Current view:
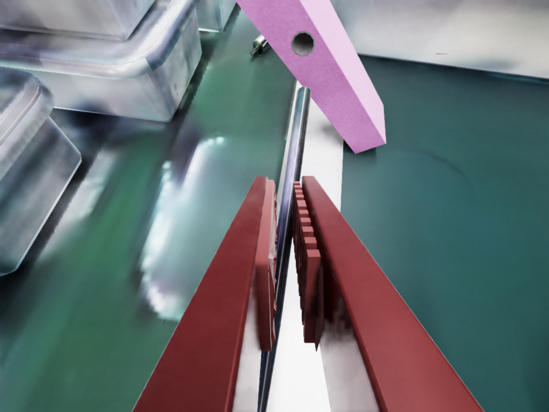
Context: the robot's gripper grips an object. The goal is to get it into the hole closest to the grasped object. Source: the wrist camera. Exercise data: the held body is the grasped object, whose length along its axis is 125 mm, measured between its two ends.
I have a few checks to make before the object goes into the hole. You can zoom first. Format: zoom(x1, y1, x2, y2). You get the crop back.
zoom(220, 0, 380, 160)
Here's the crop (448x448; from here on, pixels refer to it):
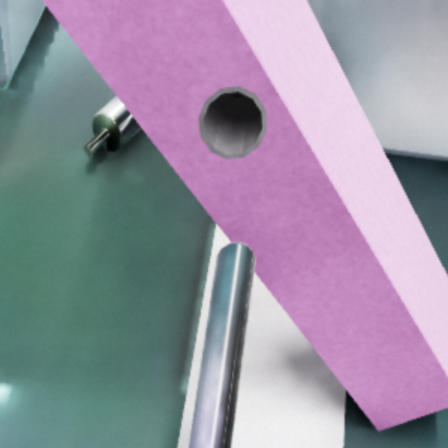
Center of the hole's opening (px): (232, 124)
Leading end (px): (237, 251)
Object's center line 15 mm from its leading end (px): (224, 343)
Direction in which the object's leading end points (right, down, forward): [0.15, -0.96, 0.22]
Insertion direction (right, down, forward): [0.14, -0.90, 0.42]
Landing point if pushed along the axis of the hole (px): (250, 150)
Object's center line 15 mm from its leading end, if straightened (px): (227, 328)
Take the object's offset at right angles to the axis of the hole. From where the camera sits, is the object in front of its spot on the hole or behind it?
behind
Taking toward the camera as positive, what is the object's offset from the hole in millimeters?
-4 mm
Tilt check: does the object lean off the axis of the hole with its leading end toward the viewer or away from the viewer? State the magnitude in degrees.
12 degrees toward
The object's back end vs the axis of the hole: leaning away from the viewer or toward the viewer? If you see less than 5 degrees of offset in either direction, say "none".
Away
